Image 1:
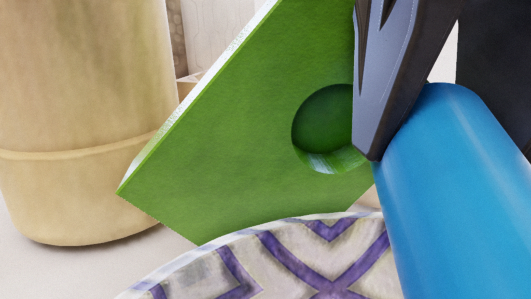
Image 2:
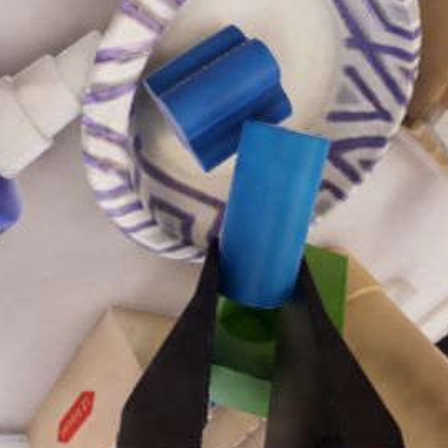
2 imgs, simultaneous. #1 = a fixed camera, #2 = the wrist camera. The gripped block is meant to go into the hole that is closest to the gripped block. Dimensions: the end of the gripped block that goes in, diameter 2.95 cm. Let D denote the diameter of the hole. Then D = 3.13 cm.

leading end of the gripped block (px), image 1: (423,132)
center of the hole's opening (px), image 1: (337,130)
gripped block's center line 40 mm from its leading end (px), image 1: (489,275)
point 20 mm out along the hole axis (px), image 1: (359,153)
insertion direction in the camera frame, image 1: [-0.12, -0.37, 0.92]
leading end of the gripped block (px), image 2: (251,289)
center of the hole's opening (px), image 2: (252,314)
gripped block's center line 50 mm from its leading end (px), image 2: (282,154)
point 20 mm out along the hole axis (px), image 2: (263,281)
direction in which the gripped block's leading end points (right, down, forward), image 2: [-0.22, 0.94, 0.26]
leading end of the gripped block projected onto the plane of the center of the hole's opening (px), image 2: (235,337)
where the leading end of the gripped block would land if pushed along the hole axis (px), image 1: (378,104)

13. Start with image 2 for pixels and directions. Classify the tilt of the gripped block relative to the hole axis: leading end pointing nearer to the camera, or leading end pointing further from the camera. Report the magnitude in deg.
nearer, 20 degrees

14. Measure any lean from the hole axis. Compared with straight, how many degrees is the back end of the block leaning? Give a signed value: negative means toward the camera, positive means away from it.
+20°

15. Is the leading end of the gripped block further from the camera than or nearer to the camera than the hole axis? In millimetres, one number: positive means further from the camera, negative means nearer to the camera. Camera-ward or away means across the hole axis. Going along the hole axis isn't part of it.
-15

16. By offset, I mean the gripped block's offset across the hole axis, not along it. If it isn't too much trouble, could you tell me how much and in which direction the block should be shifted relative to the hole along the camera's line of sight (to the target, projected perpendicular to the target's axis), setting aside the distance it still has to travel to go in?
15 mm away from the camera

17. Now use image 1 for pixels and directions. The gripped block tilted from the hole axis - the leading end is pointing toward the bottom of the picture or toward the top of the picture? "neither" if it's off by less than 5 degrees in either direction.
up

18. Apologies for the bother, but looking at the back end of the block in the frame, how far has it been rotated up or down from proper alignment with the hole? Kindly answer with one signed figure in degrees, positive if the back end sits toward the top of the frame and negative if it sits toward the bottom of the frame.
-18°
